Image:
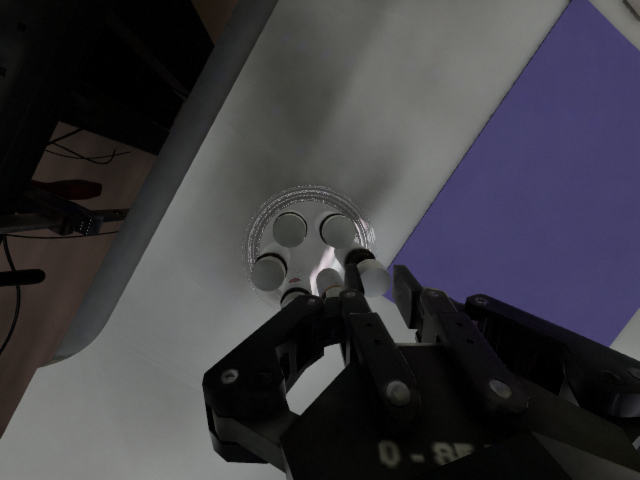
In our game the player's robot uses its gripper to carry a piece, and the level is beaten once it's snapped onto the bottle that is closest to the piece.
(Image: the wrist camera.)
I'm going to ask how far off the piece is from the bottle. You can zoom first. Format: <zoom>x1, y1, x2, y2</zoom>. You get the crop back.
<zoom>310, 210, 410, 310</zoom>
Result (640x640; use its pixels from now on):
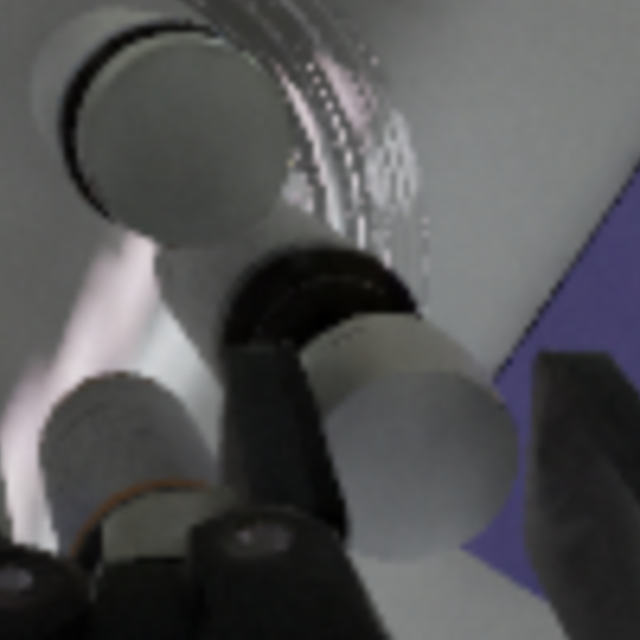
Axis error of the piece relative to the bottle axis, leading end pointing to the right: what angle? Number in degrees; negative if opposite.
0
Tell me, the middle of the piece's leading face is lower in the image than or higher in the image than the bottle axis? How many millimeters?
Lower, 1 mm
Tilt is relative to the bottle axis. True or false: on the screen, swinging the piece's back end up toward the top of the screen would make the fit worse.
False
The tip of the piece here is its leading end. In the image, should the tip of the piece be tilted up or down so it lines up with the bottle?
down
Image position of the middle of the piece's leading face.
(377, 403)
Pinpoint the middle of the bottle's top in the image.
(343, 369)
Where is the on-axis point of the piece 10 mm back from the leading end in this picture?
(403, 451)
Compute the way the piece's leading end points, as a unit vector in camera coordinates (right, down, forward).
[-0.08, -0.34, 0.94]
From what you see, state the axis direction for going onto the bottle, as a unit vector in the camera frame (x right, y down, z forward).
[-0.08, -0.13, 0.99]
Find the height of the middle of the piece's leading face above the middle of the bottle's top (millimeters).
9 mm
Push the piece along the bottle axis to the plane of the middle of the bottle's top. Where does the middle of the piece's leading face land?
(355, 382)
